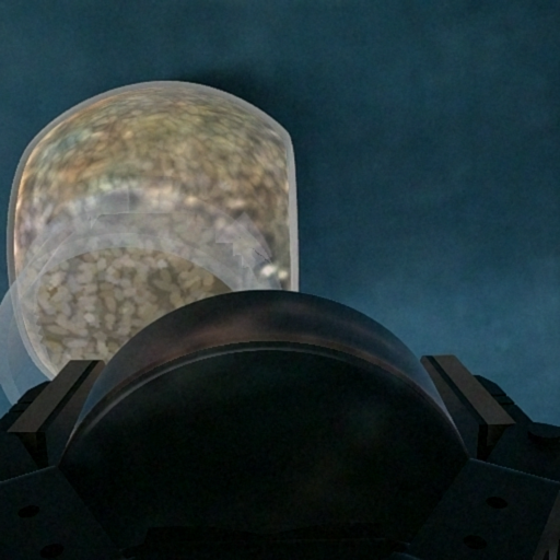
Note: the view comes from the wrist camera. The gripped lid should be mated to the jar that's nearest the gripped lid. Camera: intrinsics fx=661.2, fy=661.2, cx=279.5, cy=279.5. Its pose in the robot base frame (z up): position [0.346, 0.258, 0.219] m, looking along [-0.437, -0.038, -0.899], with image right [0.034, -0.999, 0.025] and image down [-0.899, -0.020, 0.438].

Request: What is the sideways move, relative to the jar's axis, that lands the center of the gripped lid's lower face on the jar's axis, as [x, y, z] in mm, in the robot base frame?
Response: [1.5, 27.1, 0.0]
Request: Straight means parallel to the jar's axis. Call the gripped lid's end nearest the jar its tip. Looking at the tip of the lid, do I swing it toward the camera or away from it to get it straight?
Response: Toward
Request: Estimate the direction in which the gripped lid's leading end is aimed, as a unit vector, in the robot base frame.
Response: [-0.12, 0.01, -0.99]
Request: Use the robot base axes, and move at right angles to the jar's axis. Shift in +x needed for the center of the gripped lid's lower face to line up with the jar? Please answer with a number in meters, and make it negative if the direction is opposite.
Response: 0.002
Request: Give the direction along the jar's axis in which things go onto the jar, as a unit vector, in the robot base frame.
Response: [0.00, 0.00, -1.00]
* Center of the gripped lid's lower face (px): (264, 460)
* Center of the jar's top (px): (137, 364)
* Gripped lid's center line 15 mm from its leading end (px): (266, 516)
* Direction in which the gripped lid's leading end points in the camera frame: [-0.04, -0.33, 0.94]
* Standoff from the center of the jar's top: 0.028 m
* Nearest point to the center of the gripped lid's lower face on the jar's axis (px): (110, 452)
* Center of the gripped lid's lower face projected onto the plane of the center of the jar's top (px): (263, 371)
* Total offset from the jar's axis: 0.027 m
